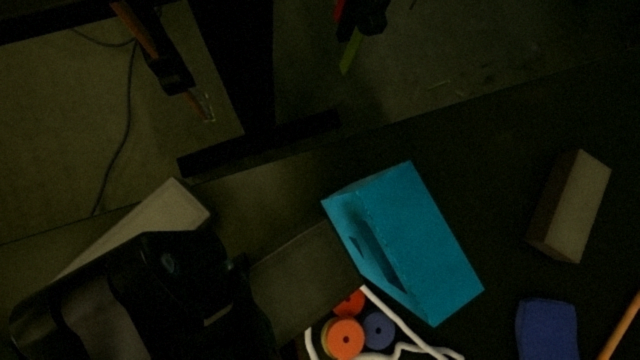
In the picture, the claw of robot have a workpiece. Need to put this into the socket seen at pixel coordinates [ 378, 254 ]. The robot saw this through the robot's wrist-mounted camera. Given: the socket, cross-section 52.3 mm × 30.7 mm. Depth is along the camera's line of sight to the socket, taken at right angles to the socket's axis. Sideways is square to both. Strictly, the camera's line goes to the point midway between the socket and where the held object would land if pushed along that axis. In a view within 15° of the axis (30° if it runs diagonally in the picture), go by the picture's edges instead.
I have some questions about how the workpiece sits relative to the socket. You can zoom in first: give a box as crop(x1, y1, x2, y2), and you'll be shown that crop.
crop(210, 110, 440, 340)
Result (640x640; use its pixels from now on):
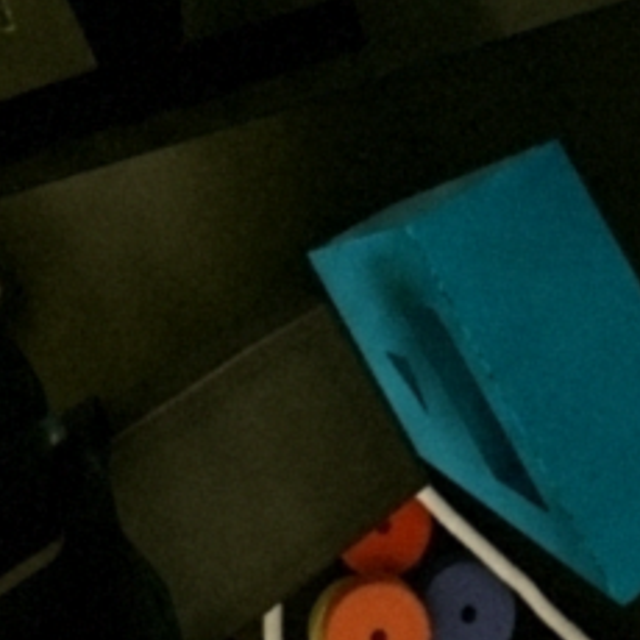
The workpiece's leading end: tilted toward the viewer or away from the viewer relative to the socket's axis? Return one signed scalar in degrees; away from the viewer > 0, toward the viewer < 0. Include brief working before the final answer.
If it were straight, the workpiece would be seen about 82° from end-on
It's seen about 78° from end-on
Its rear end leans 82 - 78 = 4° toward the viewer, so its leading end points away from the viewer
=> 4
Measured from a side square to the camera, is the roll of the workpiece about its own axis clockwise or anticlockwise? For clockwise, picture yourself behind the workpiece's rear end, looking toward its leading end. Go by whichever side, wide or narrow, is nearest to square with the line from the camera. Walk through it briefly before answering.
Across its leading end, its midline runs from (311, 288) to (407, 462)
Square to the camera, that would run from (303, 290) to (421, 469)
So it's rolled about 22° clockwise
=> clockwise
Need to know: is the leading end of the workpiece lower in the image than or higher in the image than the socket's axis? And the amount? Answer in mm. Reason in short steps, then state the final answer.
Leading end at (360, 376), socket at (467, 400)
Gap along the axis ≈ 19.7 mm
Pushed straight in, it lands at (428, 334)
Its miss has a component of 76.9 px toward the top of the picture
Scale that way ≈ 4.3 px/mm
Offset = 76.9 / 4.3 = 17.9 mm
=> higher, 17.9 mm
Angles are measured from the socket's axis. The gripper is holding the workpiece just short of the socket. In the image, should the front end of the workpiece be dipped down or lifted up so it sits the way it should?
down
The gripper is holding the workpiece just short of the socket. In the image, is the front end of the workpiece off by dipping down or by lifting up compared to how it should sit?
up
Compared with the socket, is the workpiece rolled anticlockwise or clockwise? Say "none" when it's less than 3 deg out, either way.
clockwise
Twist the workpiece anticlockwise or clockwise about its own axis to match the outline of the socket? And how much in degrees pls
anticlockwise, 9 deg
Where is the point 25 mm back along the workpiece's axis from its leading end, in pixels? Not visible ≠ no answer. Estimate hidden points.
(272, 437)
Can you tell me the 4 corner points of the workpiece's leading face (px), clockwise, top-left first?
(293, 282), (332, 295), (435, 483), (383, 443)
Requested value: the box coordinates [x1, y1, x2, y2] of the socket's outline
[396, 304, 552, 516]
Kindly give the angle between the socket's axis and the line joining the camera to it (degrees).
76 deg
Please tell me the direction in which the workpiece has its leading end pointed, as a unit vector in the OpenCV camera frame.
[0.83, -0.49, 0.27]
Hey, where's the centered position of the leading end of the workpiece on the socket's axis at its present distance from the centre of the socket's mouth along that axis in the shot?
(399, 445)
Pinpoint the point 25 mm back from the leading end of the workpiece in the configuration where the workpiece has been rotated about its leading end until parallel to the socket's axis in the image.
(269, 433)
